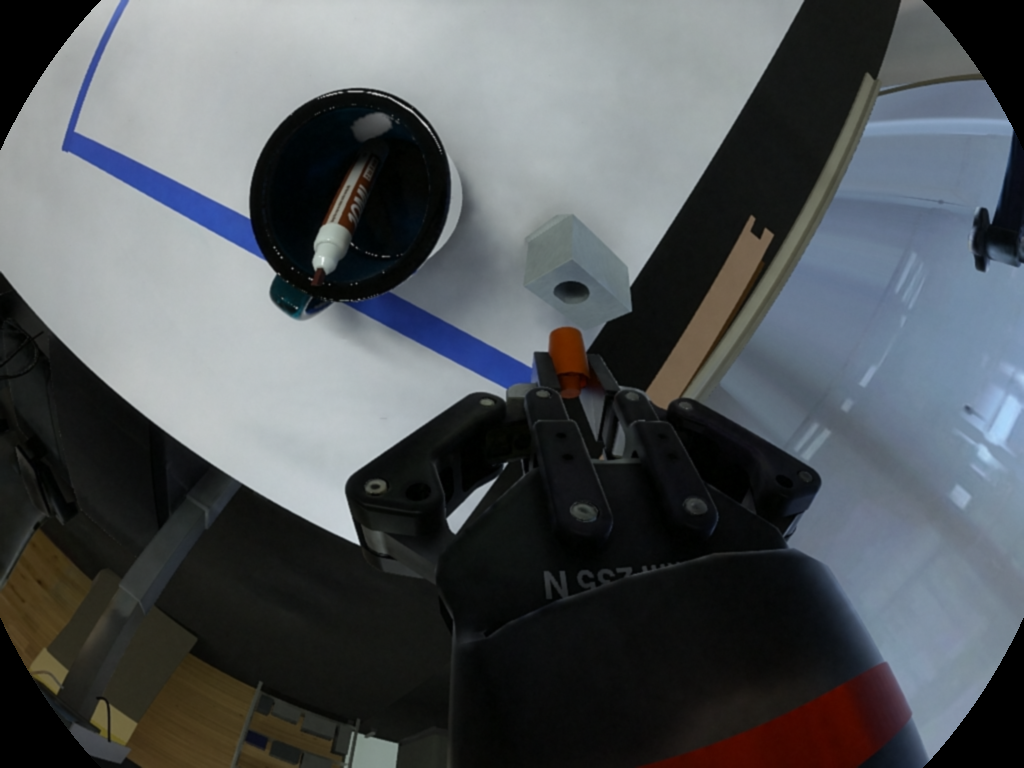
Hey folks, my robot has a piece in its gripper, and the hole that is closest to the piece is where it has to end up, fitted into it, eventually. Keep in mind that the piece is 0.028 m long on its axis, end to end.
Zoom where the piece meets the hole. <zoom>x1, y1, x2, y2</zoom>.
<zoom>450, 190, 660, 400</zoom>
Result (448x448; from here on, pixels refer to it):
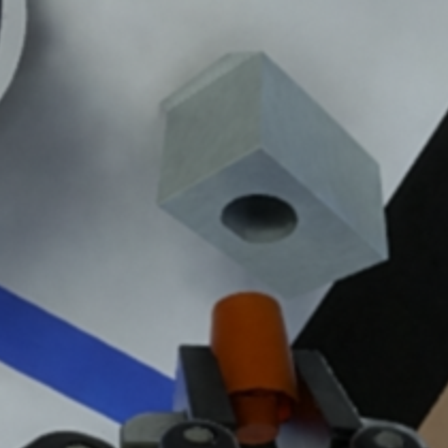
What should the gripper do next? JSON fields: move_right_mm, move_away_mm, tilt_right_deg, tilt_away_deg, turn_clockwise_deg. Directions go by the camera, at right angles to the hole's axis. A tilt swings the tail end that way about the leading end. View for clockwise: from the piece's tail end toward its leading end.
{"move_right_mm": 2.2, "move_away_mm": 9.6, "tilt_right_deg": -6, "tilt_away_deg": 0, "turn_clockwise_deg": 0}
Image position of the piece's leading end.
[246, 311]
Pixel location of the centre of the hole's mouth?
[259, 219]
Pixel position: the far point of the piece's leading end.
[245, 330]
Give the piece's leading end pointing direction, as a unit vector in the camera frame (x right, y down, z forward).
[0.00, -0.89, 0.45]
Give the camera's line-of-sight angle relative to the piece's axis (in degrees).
56.7°
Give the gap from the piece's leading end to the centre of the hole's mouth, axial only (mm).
33.2 mm
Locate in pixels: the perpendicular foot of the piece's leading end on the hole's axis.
[255, 336]
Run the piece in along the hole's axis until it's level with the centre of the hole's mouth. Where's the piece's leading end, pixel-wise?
[250, 192]
